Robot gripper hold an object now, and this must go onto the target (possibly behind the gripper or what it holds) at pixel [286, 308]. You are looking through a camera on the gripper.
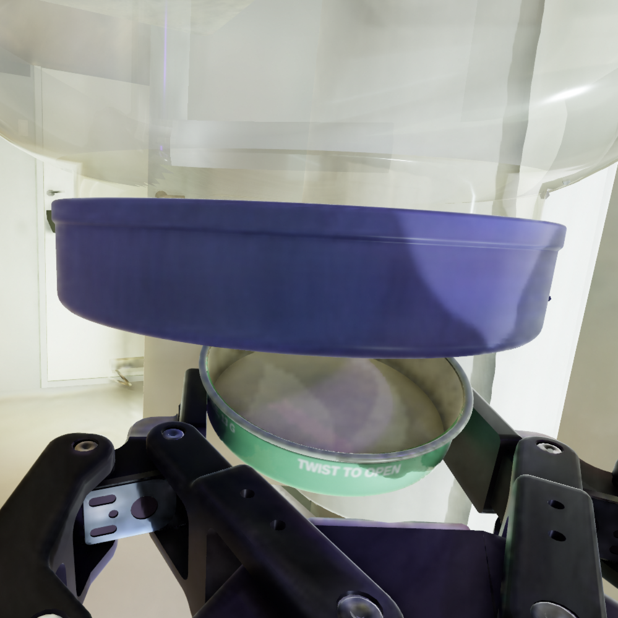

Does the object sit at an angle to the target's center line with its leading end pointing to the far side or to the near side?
Near side
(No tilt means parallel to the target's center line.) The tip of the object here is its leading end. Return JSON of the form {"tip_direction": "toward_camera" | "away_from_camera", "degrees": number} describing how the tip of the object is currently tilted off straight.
{"tip_direction": "toward_camera", "degrees": 20}
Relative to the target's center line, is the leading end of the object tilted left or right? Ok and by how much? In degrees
Right, 3 deg
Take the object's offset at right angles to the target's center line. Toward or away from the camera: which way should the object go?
Toward the camera
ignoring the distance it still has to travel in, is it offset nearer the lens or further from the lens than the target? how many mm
further from the lens, 9 mm
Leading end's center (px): (331, 362)
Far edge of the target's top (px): (296, 287)
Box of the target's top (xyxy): [62, 284, 531, 361]
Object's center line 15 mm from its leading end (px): (324, 404)
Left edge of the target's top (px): (84, 292)
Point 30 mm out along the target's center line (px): (278, 416)
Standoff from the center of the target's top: 16 mm
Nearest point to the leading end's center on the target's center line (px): (282, 365)
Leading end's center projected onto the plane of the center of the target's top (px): (337, 307)
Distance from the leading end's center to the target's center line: 16 mm
